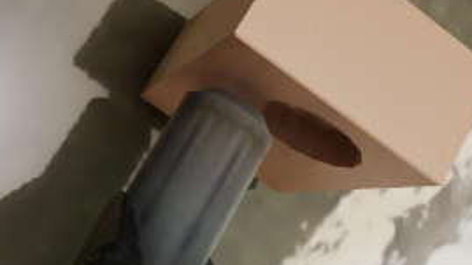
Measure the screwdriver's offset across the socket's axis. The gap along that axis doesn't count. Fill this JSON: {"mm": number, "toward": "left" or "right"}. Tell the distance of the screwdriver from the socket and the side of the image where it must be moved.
{"mm": 20.3, "toward": "right"}
